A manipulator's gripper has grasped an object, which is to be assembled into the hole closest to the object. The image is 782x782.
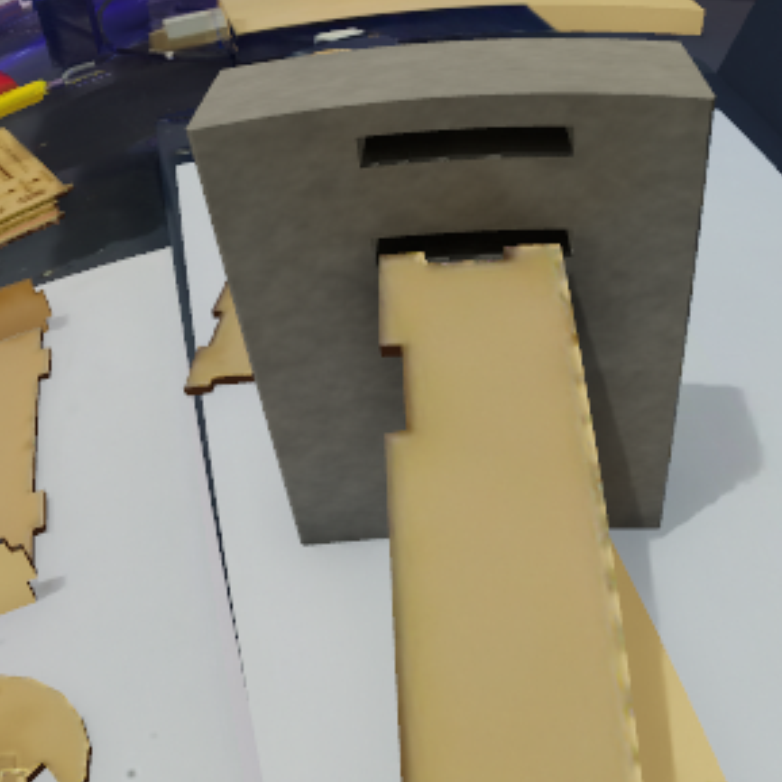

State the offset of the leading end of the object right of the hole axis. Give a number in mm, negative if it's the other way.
-0.3
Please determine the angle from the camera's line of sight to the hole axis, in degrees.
28
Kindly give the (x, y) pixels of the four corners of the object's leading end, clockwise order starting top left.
(379, 255), (560, 242), (559, 254), (381, 267)
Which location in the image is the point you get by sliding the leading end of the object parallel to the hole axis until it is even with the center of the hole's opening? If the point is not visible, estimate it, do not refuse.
(470, 248)
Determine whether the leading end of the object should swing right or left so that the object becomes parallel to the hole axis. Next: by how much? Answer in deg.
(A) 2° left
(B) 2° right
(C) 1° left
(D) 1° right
B
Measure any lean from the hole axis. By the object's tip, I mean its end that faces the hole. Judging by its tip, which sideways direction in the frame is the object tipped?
Left
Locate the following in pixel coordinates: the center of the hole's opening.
(472, 245)
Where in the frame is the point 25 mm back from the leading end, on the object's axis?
(481, 376)
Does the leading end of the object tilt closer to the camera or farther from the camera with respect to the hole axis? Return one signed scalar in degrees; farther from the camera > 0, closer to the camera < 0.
-13
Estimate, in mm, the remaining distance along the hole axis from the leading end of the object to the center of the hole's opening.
1.5 mm
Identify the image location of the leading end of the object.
(470, 253)
